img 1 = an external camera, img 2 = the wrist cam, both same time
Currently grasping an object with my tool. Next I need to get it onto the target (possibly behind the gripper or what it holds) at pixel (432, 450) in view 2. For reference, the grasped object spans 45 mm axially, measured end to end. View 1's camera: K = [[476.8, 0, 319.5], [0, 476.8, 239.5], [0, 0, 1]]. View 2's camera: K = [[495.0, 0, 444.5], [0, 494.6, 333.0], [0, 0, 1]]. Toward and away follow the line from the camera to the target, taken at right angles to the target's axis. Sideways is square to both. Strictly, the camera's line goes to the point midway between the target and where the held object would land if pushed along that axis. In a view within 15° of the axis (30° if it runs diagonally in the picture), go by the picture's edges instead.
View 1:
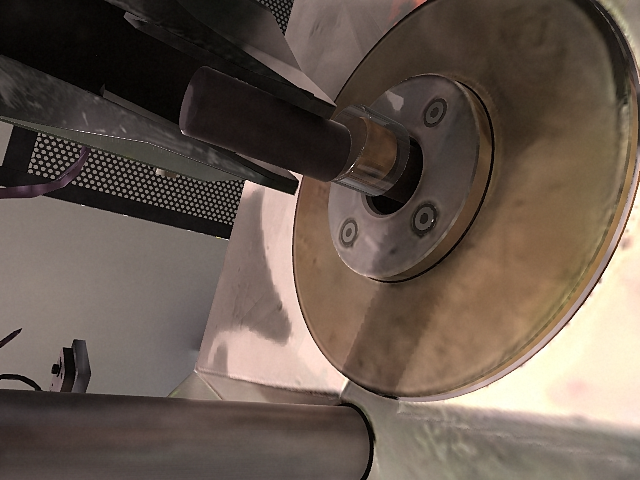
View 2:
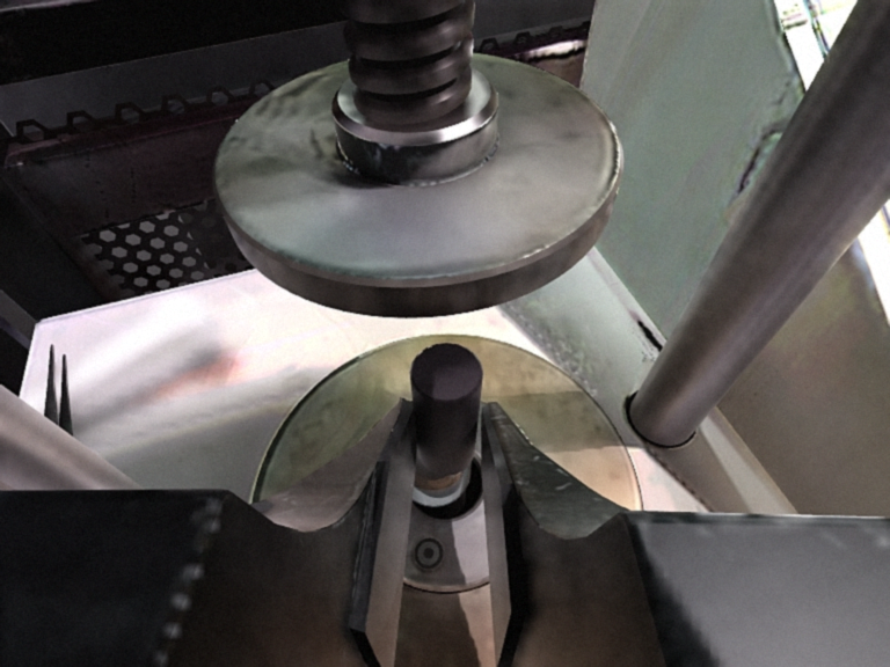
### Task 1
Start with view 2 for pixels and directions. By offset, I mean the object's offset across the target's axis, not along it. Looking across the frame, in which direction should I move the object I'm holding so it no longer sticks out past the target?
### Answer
To the left.
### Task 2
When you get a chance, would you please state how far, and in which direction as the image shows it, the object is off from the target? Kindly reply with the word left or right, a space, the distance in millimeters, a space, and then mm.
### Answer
right 4.4 mm
